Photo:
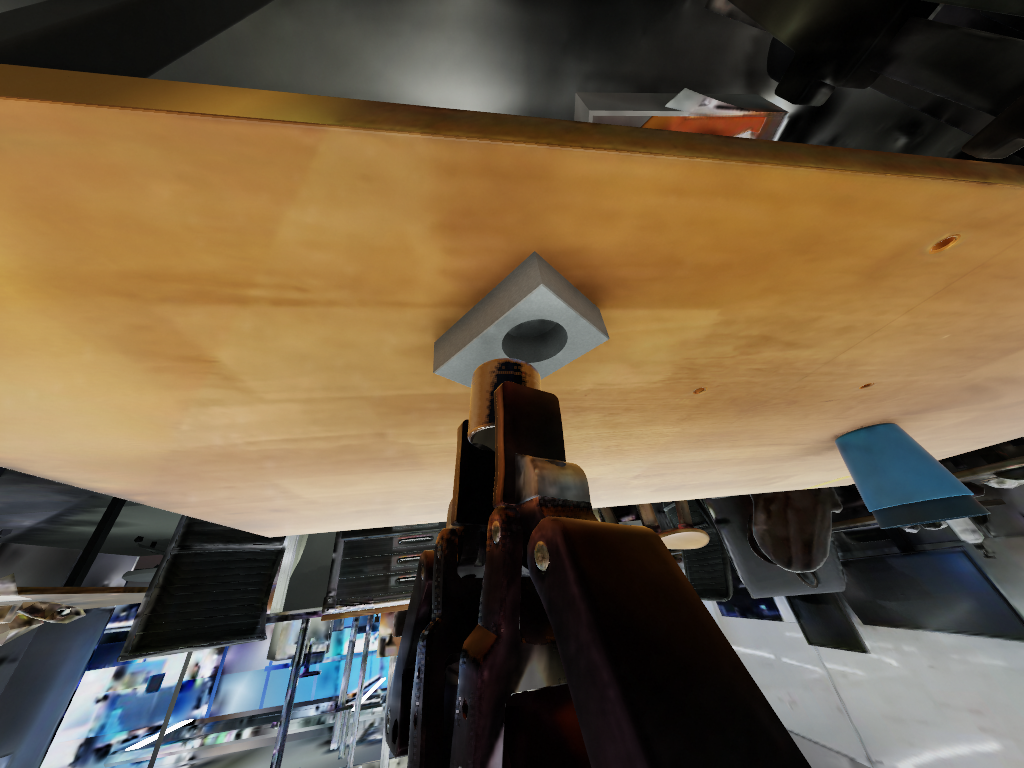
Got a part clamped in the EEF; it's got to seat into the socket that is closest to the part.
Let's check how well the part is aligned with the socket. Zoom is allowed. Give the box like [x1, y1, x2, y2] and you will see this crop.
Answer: [390, 240, 620, 470]
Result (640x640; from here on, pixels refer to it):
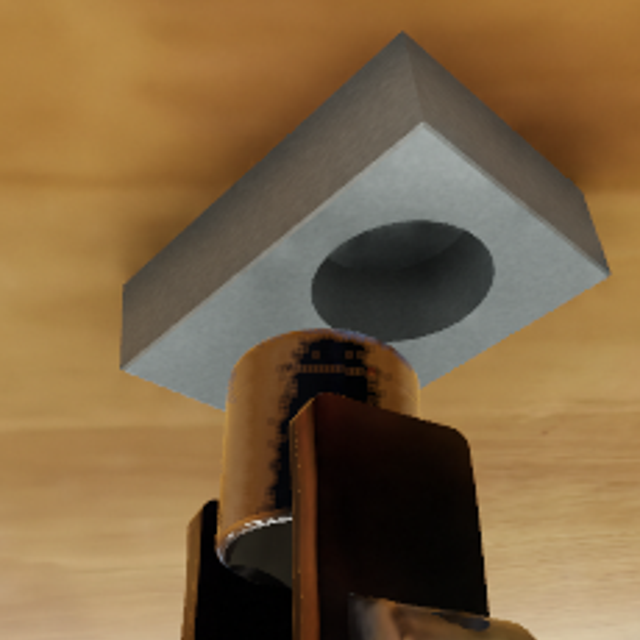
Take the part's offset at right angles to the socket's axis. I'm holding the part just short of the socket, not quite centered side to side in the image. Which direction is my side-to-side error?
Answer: Leftward.
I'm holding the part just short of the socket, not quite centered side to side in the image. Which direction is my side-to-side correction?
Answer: Rightward.
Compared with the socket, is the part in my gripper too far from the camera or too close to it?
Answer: It's too close to the camera.
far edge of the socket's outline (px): [407, 340]
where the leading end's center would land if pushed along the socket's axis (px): [311, 271]
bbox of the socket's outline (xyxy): [310, 220, 493, 341]
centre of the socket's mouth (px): [402, 286]
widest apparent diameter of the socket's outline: 185 px
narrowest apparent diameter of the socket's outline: 117 px
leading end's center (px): [323, 377]
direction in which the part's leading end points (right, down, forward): [0.00, -0.85, 0.53]
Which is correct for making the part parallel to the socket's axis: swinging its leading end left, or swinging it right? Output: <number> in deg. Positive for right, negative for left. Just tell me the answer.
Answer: -6
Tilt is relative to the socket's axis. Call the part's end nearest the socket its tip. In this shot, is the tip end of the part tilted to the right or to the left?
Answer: It's tilted to the right.
